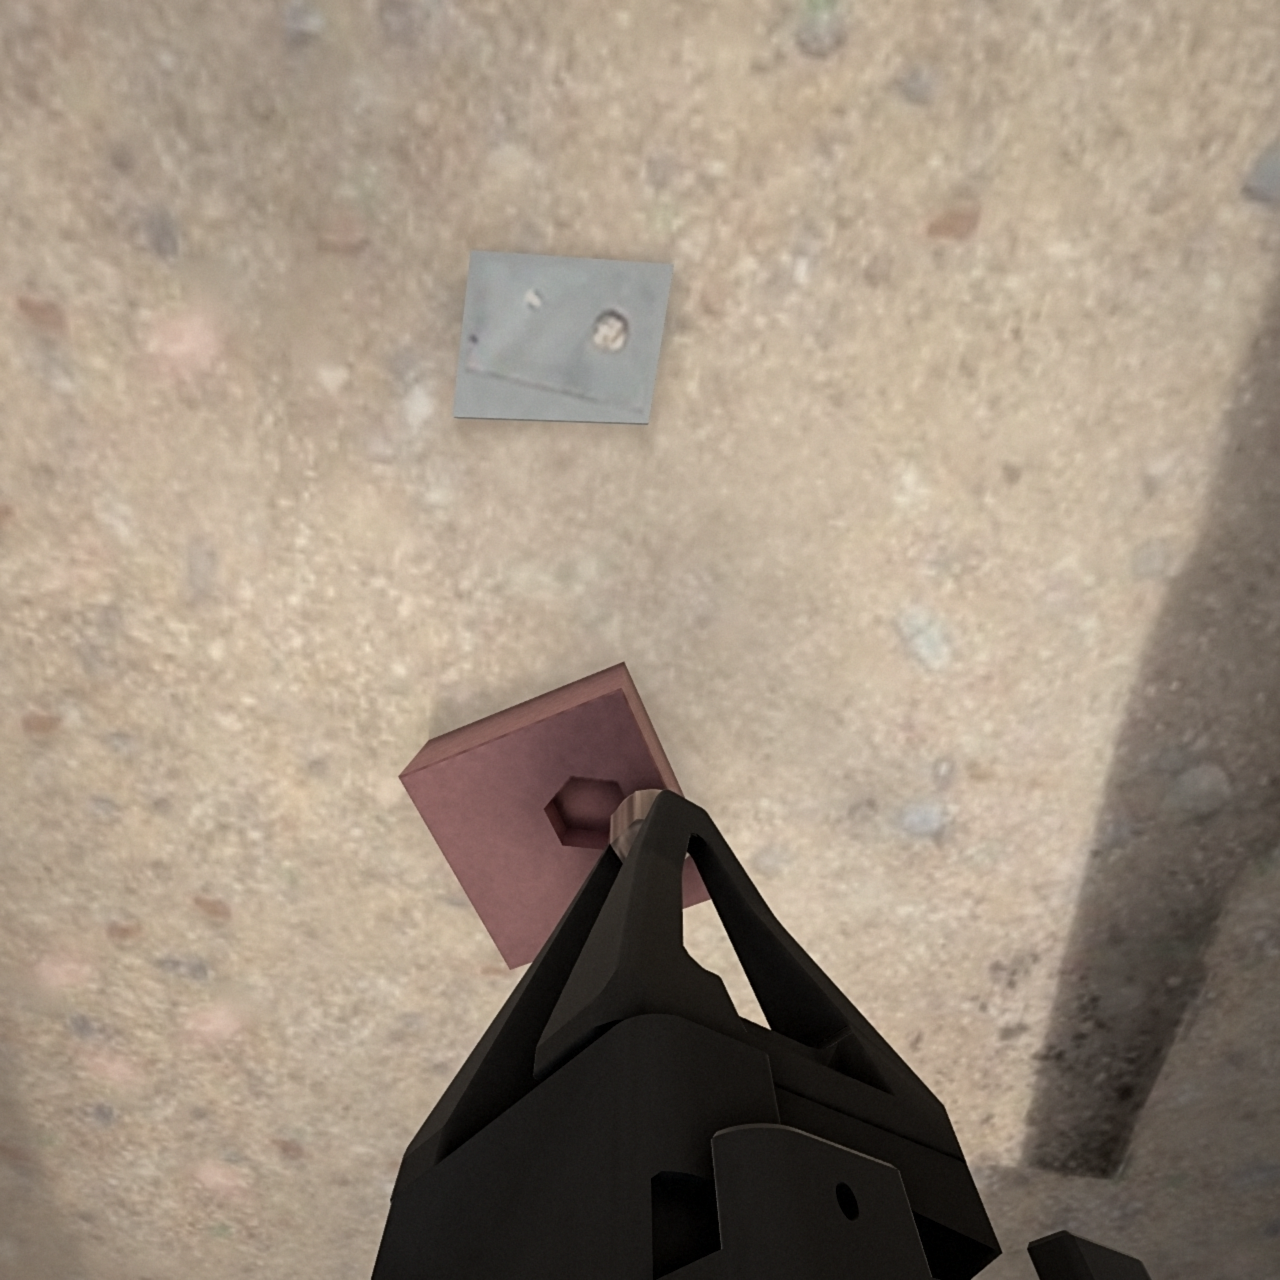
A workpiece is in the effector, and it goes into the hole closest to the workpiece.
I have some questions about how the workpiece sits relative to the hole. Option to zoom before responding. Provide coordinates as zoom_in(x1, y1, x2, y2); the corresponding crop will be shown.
zoom_in(480, 570, 890, 980)
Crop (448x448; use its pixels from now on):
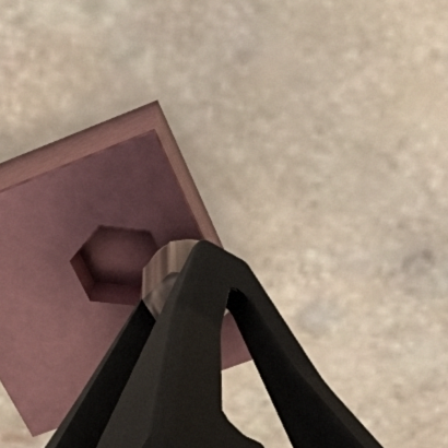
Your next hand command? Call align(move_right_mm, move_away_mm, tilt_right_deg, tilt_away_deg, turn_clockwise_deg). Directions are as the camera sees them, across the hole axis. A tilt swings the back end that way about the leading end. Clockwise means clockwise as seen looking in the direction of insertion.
align(-17.6, 8.9, -3, -15, 0)
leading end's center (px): [187, 266]
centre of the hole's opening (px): [119, 266]
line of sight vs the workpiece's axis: 47°
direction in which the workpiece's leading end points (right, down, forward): [-0.03, -0.50, 0.87]
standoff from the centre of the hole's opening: 12.8 mm
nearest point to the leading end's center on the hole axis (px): [115, 293]
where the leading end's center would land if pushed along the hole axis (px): [186, 241]
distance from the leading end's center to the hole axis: 19.7 mm
